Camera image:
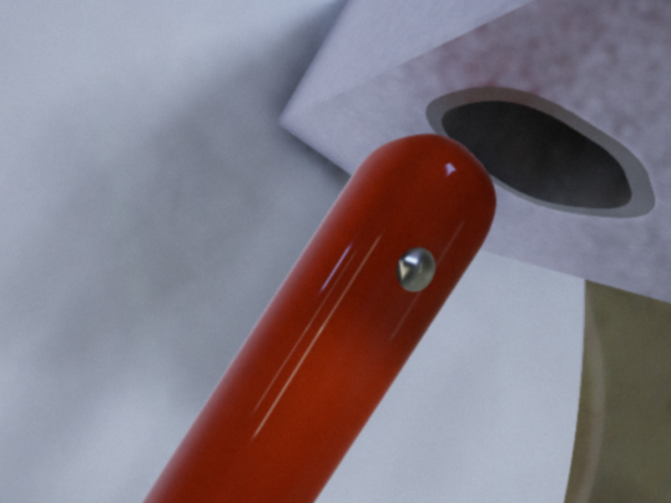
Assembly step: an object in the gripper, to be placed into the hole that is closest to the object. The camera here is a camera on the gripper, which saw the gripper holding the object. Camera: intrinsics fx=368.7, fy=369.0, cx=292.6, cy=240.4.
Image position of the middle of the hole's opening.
(528, 160)
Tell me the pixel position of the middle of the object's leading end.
(454, 151)
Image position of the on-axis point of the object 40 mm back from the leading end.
(275, 421)
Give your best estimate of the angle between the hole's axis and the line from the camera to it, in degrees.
66°
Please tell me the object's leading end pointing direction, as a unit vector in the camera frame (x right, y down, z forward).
[0.57, -0.82, 0.08]
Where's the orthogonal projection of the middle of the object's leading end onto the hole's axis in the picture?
(514, 182)
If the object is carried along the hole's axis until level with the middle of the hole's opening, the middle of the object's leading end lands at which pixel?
(467, 129)
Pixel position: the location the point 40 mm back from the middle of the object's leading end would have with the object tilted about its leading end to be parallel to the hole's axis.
(294, 418)
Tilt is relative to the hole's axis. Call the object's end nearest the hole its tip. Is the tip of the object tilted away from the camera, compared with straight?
Yes
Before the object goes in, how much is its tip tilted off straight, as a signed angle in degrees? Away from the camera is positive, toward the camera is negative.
+7°
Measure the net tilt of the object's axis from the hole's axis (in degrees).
7°
